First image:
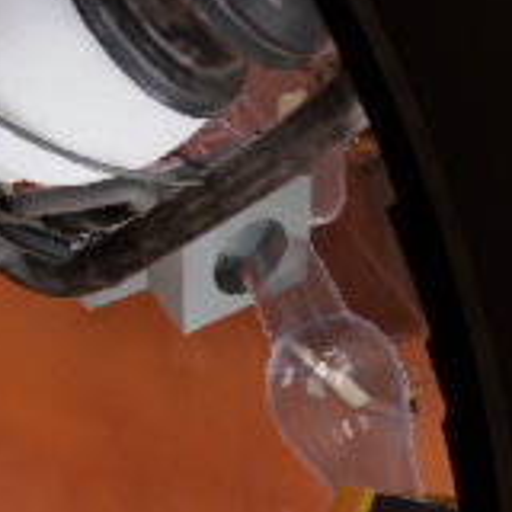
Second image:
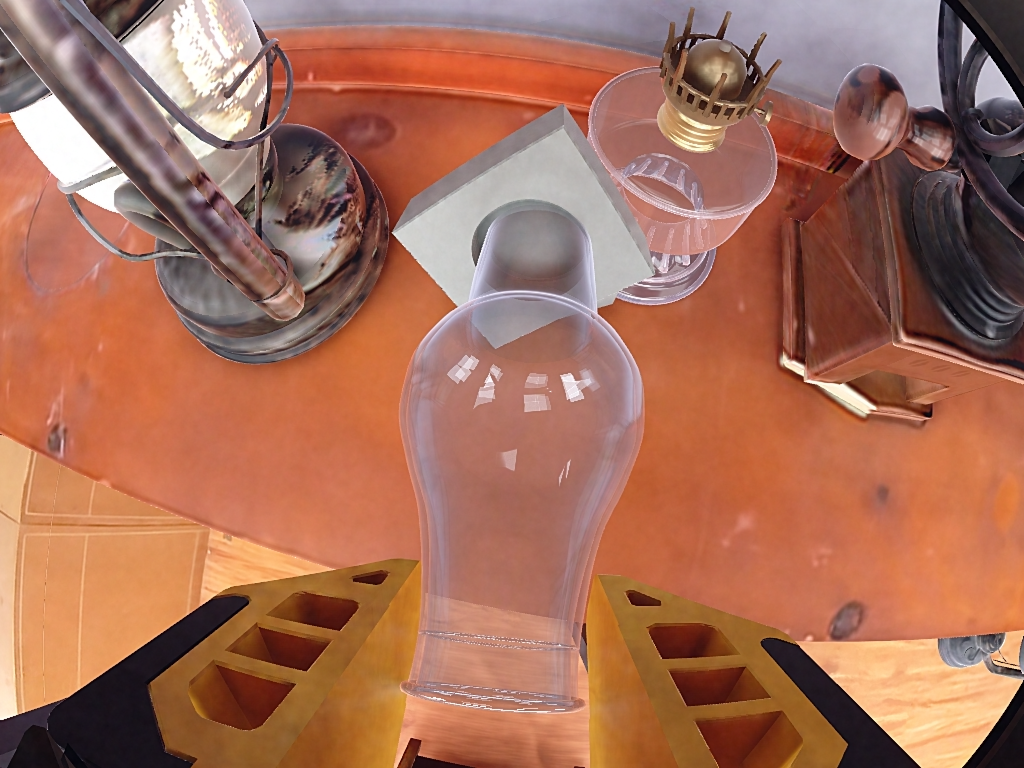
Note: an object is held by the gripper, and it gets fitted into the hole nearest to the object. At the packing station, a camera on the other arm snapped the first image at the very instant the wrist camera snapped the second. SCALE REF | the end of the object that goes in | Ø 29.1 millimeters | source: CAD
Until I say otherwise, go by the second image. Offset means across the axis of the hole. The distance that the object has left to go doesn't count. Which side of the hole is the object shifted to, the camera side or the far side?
The camera side, 6.8 mm.
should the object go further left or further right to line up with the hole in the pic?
further left
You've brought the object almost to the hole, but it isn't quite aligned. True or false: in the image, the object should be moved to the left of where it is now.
True
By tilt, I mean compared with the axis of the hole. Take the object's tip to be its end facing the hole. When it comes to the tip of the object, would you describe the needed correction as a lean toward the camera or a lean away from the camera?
Away
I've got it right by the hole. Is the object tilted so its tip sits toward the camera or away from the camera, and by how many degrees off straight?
Tip toward the camera, 14°
